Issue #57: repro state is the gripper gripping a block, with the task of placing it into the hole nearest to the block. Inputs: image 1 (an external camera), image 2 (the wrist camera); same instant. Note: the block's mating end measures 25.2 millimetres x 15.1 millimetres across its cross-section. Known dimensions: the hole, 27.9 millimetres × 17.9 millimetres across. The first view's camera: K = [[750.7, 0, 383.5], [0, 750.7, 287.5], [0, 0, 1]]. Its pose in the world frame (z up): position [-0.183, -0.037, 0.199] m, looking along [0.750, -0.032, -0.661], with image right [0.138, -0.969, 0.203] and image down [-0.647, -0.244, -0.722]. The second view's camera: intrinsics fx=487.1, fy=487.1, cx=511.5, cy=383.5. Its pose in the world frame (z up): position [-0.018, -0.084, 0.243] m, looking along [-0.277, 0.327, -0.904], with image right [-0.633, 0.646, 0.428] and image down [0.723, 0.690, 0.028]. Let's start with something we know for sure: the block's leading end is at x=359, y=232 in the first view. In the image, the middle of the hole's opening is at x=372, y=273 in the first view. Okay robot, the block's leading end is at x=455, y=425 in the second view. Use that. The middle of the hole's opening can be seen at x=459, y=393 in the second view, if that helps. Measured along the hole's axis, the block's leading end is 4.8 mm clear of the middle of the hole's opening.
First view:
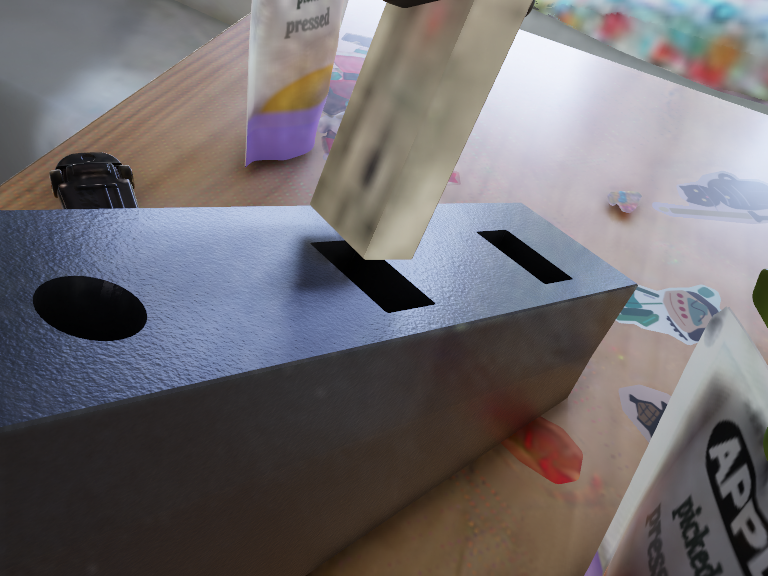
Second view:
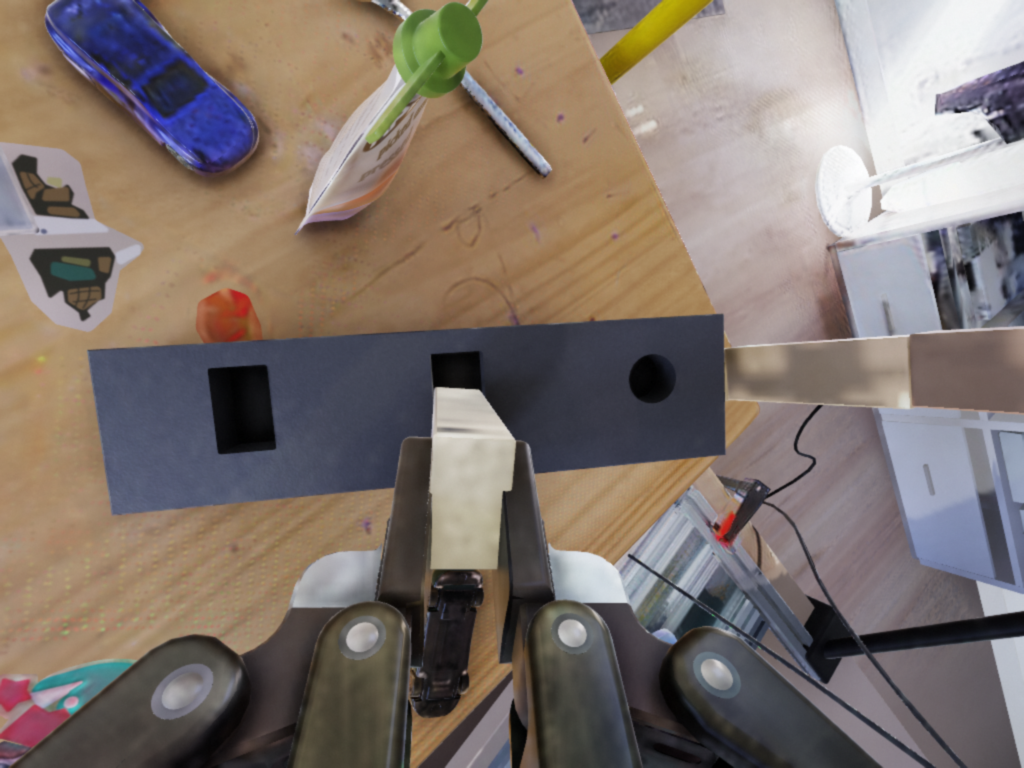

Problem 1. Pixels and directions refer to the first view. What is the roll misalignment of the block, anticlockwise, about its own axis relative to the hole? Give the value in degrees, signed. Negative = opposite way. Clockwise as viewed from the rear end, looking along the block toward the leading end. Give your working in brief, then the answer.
Across its leading end, its midline runs from x=335, y=231 to x=383, y=233
Matched to the hole, that would run from x=337, y=234 to x=380, y=231
So it's rolled about 8° clockwise
So: -8
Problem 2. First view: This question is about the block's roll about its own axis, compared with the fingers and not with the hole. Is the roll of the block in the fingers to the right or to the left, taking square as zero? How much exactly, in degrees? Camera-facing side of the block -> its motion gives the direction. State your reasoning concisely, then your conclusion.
Across its leading end, its midline runs from x=335, y=231 to x=383, y=233
Square in the fingers, that would run from x=335, y=232 to x=382, y=233
So it's rolled about 1° to the left
So: Left, 1°
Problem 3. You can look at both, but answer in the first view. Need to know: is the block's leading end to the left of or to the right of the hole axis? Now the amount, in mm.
Left, 6.8 mm
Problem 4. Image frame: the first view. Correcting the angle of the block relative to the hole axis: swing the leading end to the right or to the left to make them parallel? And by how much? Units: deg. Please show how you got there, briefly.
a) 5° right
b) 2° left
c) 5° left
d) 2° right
Leading end at x=359, y=232
50 mm back along its center line: x=442, y=29
If it were straight, that would be at x=448, y=32
The difference has a component of 6.5 px to the left
At about 4.76 px/mm, that's 6.5 / 4.76 = 1.4 mm
Its rear end leans asin(1.4 / 50) = 2° that way, so its leading end points to the right
So: b
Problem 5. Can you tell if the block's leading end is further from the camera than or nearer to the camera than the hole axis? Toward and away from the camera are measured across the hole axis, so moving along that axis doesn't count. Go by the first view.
Further
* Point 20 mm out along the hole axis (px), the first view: x=407, y=199
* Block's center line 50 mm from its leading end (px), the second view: x=463, y=468
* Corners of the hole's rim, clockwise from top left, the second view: x=429, y=354, x=482, y=350, x=487, y=431, x=435, y=435
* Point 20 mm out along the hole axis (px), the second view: x=461, y=401
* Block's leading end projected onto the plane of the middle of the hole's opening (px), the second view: x=454, y=422
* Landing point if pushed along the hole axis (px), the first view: x=352, y=249
